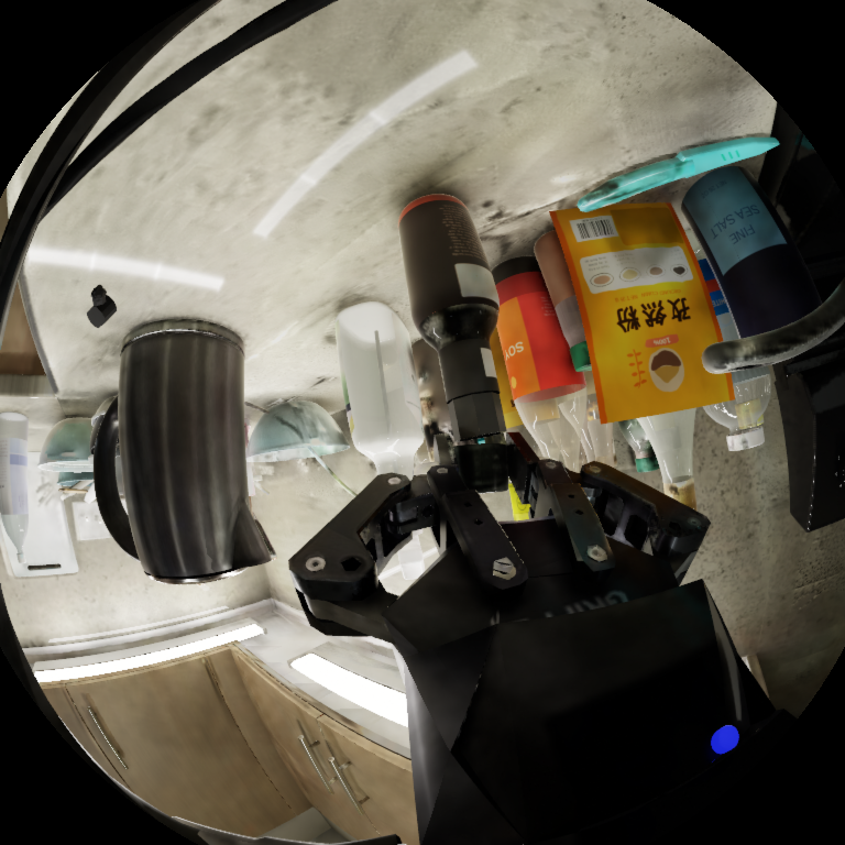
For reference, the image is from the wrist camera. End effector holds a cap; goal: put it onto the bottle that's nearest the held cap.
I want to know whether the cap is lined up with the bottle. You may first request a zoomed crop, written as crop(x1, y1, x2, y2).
crop(400, 390, 520, 510)
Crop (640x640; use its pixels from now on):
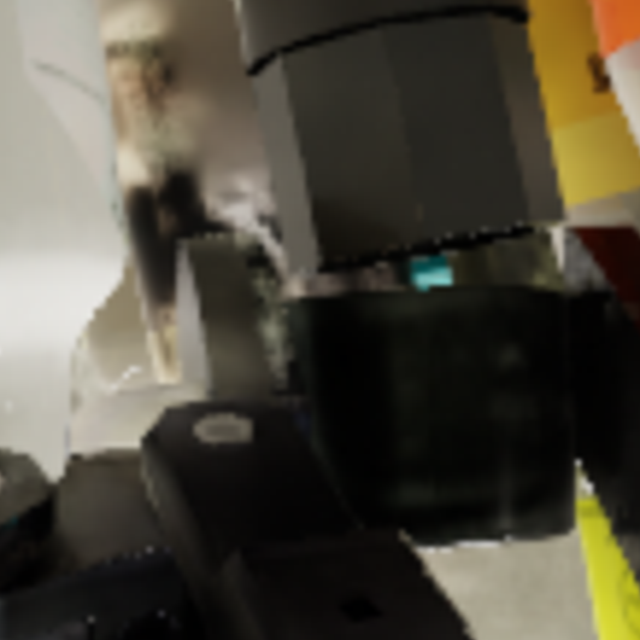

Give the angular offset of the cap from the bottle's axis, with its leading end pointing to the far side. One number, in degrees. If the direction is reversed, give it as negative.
4

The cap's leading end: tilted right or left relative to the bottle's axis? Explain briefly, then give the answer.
Leading end at (401, 304)
20 mm back along its center line: (412, 502)
If it were straight, that would be at (436, 499)
The difference has a component of 24.0 px left
At about 10.05 px/mm, that's 24.0 / 10.05 = 2.4 mm
Its rear end leans asin(2.4 / 20) = 7° that way, so its leading end points right
Final answer: Right
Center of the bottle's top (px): (428, 250)
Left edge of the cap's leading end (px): (233, 315)
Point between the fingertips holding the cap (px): (407, 324)
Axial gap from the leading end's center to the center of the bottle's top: 4.9 mm
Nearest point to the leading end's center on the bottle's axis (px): (437, 297)
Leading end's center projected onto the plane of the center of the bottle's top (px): (392, 256)
